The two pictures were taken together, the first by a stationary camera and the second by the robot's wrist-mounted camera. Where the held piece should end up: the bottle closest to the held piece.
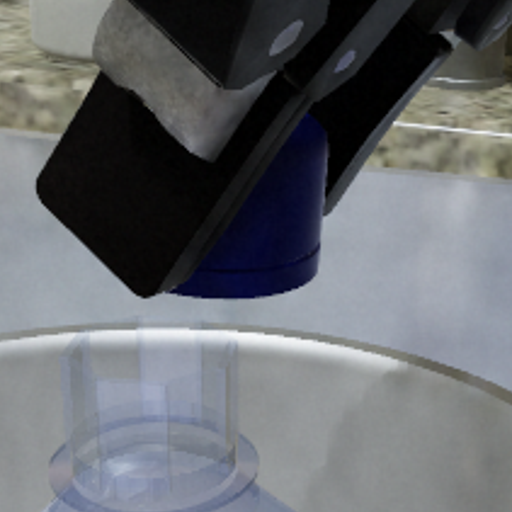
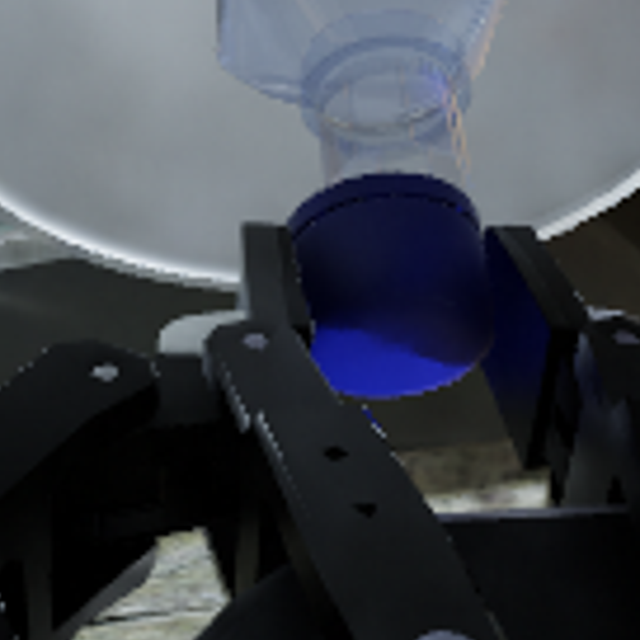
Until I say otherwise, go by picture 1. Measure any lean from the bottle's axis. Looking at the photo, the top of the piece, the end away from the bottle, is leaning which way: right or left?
right
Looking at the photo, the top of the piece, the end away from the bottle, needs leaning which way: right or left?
left
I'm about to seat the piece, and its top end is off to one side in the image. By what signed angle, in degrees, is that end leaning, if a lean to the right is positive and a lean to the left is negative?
3.5°
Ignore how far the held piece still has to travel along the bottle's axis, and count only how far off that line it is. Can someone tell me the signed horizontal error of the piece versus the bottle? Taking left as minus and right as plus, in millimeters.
+9.1 mm
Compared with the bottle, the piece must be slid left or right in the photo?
Left
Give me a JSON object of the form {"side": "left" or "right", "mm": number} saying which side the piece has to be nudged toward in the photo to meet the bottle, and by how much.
{"side": "left", "mm": 9.1}
